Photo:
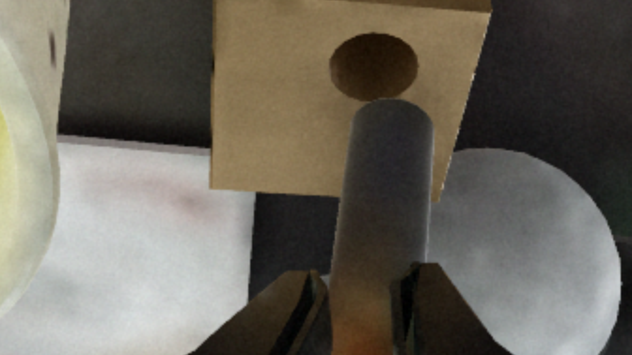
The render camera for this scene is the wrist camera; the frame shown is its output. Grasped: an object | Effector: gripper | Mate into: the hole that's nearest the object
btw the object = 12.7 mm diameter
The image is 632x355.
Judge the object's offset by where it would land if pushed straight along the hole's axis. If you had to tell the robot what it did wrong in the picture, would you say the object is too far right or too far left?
I'd say it's too far right.
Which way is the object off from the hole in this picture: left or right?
right
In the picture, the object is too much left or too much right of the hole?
Too much right
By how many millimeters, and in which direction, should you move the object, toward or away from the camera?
3.4 mm toward the camera
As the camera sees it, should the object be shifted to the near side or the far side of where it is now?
the near side
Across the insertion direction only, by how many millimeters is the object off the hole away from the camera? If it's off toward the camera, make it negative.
+3.4 mm
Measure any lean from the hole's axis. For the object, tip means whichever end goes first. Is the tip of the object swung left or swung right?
It's swung right.
